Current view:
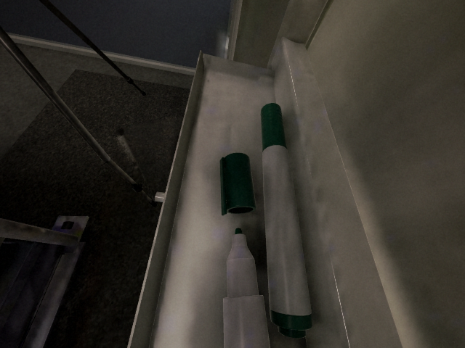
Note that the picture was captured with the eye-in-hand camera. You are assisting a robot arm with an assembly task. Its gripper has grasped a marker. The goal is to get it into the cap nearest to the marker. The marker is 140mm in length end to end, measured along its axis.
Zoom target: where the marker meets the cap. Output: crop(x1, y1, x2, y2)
crop(180, 190, 280, 290)
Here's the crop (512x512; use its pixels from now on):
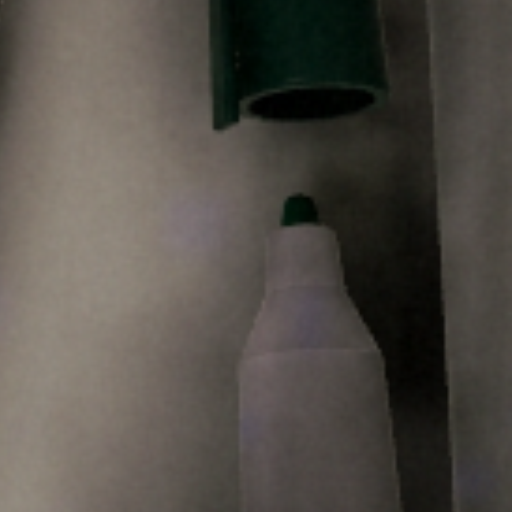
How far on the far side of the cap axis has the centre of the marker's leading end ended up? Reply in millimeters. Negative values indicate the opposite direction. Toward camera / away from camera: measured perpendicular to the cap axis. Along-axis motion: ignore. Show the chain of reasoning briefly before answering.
Leading end at [298, 195], cap at [311, 104]
Gap along the axis ≈ 9.2 mm
Pushed straight in, it lands at [291, 110]
Its miss has a component of 5.0 px to the far side
Scale that way ≈ 2.2 px/mm
Offset = 5.0 / 2.2 = 2.3 mm
Answer: +2.3
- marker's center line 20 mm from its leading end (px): [313, 410]
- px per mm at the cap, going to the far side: 2.2
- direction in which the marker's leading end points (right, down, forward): [-0.05, -0.79, 0.61]
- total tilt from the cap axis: 11°
